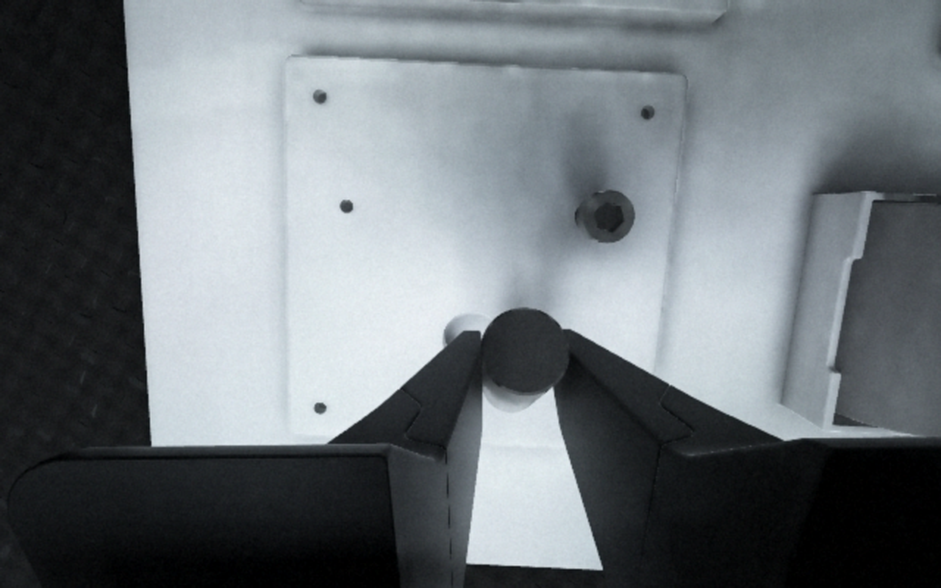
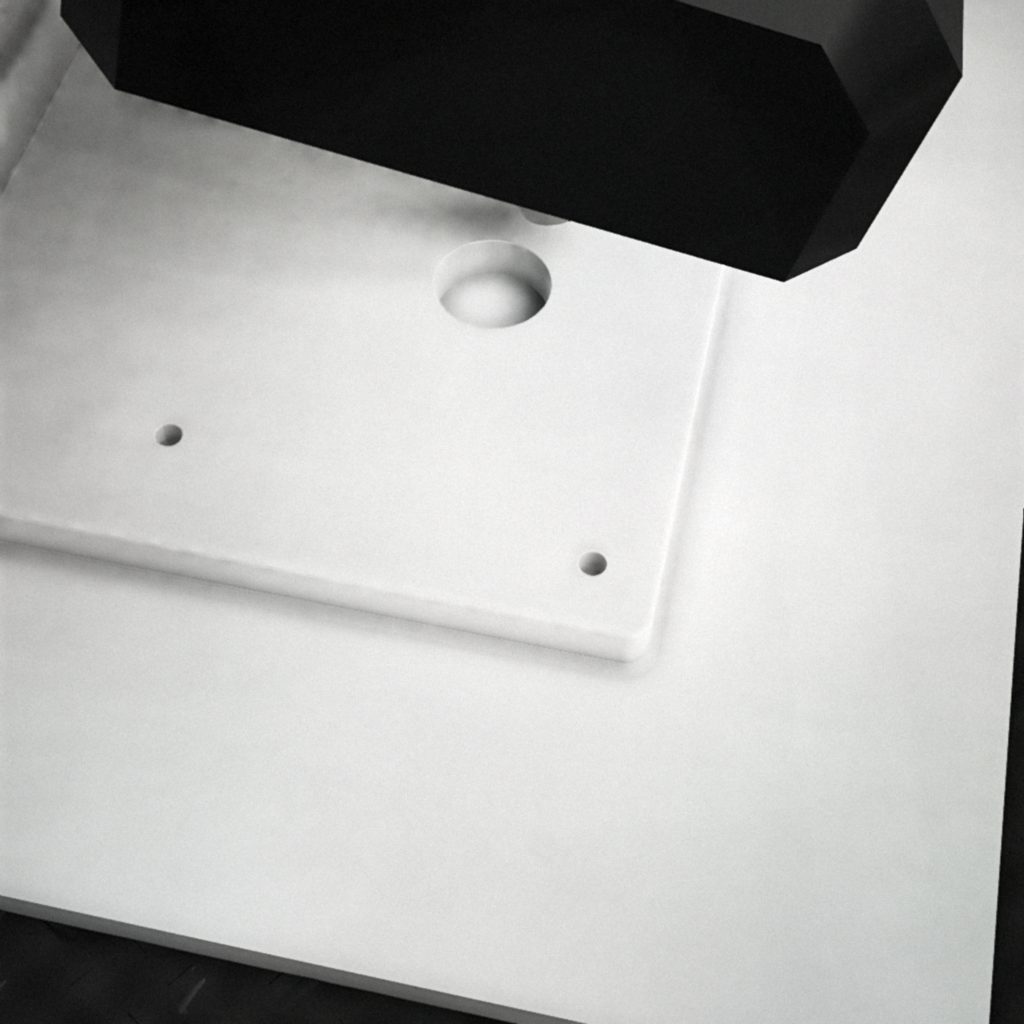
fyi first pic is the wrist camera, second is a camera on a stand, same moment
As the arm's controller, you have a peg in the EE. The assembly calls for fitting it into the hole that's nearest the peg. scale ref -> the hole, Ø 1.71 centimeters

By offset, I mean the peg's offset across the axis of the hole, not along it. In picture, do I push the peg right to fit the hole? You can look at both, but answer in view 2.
No
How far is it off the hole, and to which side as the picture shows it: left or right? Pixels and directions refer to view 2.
11 mm to the right
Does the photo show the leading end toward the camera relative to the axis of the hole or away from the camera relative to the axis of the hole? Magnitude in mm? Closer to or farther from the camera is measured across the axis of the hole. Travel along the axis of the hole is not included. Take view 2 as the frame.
Away, 9 mm
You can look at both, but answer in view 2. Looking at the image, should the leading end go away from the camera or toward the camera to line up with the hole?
Toward
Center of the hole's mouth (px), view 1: (471, 340)
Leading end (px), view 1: (510, 383)
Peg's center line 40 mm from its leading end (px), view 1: (521, 358)
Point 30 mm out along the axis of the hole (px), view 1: (471, 372)
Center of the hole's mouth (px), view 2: (492, 282)
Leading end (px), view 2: (569, 186)
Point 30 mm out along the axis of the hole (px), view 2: (494, 131)
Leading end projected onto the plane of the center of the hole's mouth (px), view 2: (566, 238)
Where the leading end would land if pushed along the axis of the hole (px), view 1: (507, 370)
